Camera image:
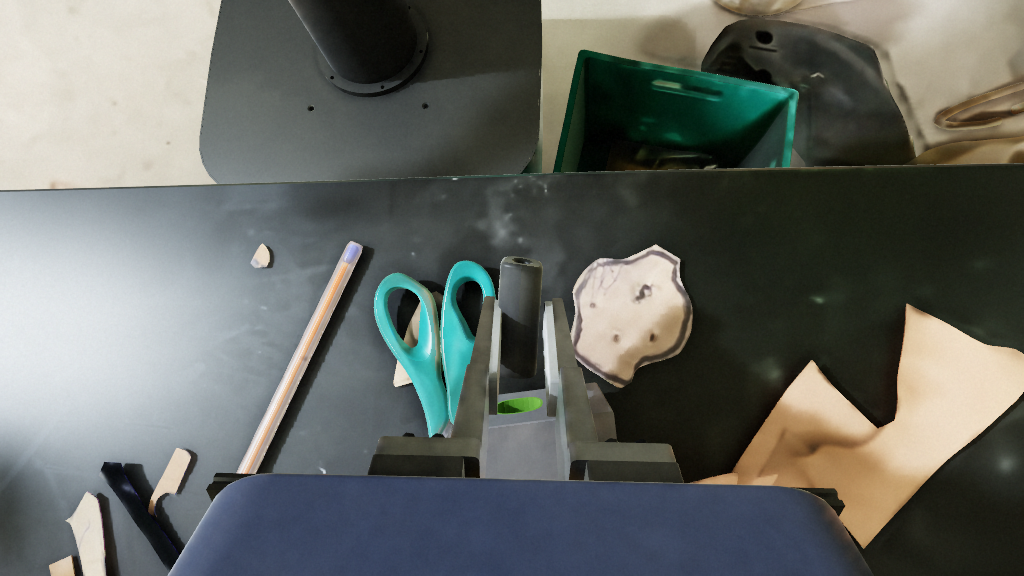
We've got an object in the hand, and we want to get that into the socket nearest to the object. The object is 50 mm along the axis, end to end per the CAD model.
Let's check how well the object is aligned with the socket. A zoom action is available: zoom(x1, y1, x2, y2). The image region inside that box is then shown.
zoom(370, 210, 600, 440)
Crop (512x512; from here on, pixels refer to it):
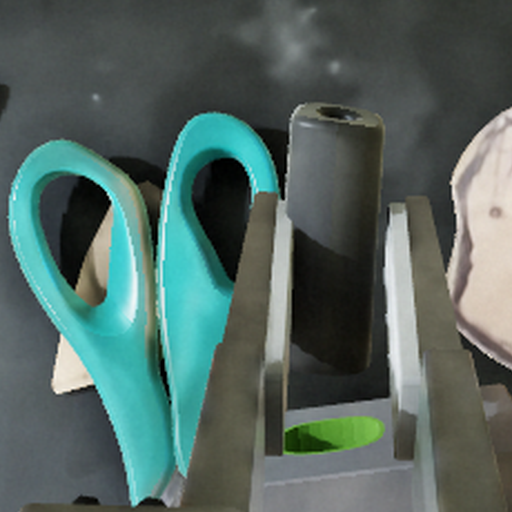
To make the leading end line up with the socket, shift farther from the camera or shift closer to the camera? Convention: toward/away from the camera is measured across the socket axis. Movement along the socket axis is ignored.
farther
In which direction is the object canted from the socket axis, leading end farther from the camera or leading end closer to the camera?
farther
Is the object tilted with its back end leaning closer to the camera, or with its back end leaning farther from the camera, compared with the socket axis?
closer
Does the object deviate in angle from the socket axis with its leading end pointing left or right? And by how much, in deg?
11 degrees left
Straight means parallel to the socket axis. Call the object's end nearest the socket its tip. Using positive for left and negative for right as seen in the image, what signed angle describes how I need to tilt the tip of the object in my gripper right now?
-11°
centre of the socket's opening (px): [329, 434]
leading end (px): [322, 355]
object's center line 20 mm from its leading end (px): [329, 261]
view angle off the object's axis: 62 degrees
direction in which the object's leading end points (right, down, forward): [-0.07, 0.94, 0.33]
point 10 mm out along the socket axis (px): [323, 386]
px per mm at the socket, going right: 5.0
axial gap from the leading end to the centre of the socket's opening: 17.8 mm
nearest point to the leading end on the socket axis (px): [318, 348]
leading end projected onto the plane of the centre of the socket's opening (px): [334, 443]
